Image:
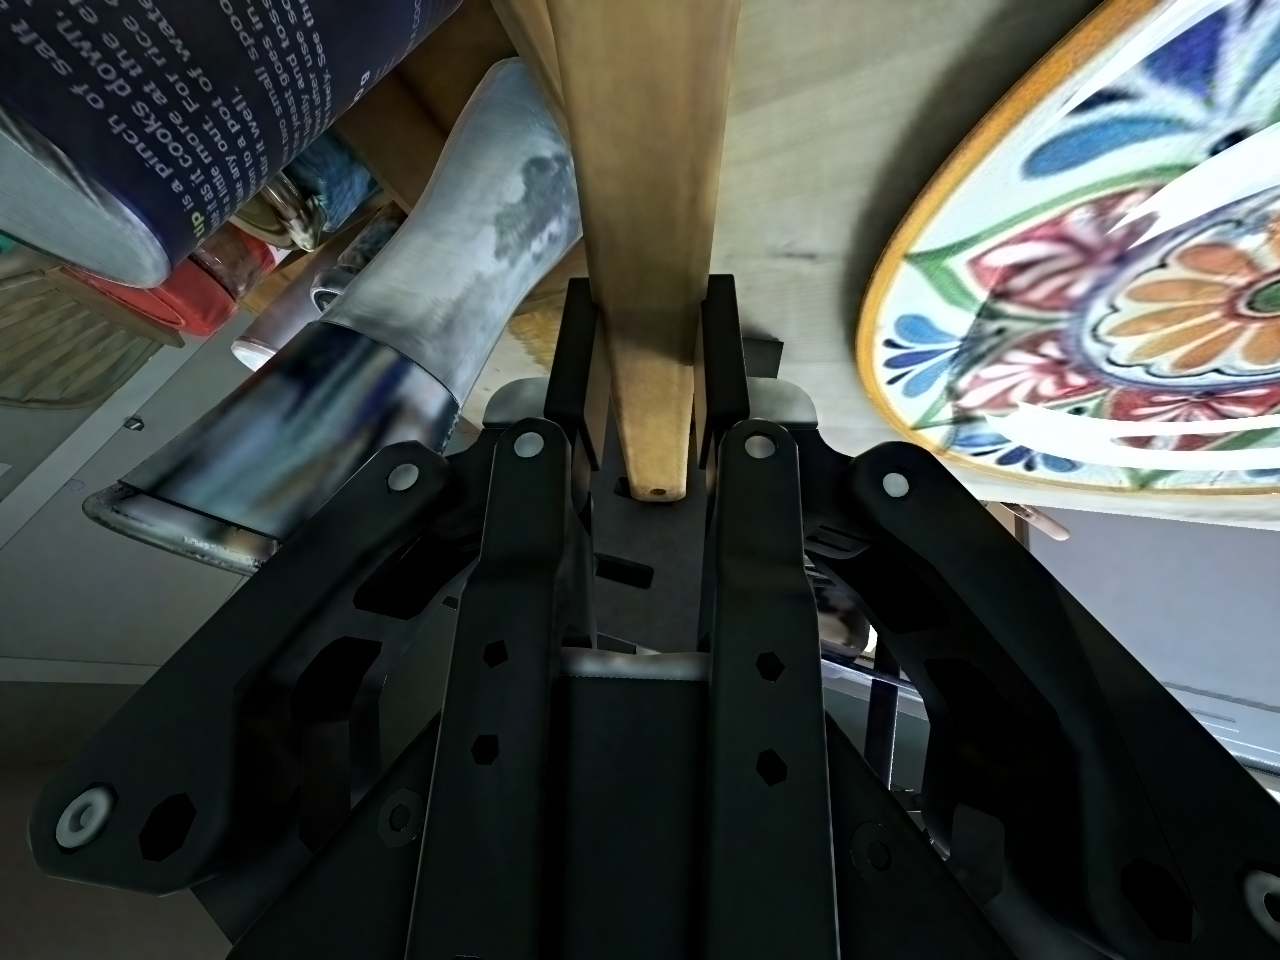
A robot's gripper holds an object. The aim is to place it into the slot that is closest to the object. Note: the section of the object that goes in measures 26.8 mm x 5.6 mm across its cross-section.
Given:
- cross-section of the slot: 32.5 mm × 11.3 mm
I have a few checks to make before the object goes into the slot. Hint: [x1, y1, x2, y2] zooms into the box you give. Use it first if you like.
[570, 400, 750, 580]
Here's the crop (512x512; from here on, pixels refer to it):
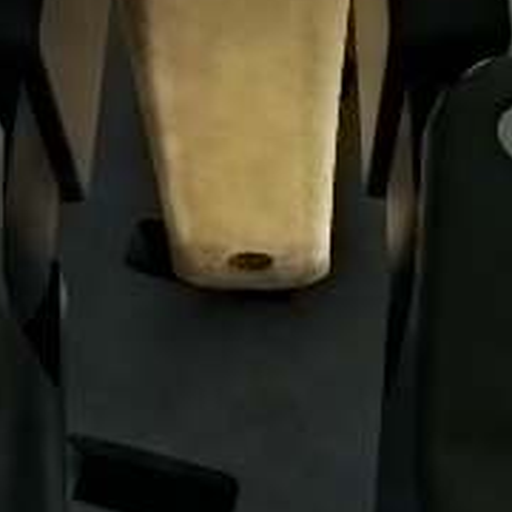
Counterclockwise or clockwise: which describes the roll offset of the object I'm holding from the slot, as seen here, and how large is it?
Counterclockwise, 16°.
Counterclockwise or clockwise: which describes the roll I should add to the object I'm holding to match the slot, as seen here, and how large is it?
Clockwise, 16°.
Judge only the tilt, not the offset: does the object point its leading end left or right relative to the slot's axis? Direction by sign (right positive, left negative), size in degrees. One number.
-4
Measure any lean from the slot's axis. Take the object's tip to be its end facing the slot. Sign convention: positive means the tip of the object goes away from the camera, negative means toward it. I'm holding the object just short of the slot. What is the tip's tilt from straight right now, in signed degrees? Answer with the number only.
5
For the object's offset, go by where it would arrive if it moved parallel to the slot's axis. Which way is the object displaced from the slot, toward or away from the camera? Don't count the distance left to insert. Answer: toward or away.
toward
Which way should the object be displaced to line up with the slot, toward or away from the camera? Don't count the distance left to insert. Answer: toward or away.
away
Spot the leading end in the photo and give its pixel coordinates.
[251, 274]
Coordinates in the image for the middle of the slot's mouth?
[212, 259]
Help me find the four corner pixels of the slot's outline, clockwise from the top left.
[138, 215], [305, 250], [289, 306], [120, 268]
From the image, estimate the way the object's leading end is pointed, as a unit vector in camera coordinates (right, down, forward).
[0.05, 0.37, 0.93]
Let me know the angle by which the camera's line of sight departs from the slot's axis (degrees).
24°
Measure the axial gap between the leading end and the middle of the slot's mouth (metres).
0.0022 m
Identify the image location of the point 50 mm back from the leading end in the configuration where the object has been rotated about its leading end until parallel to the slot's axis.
[217, 139]
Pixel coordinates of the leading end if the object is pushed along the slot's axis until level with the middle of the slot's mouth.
[252, 279]
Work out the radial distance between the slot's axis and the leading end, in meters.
0.0087 m
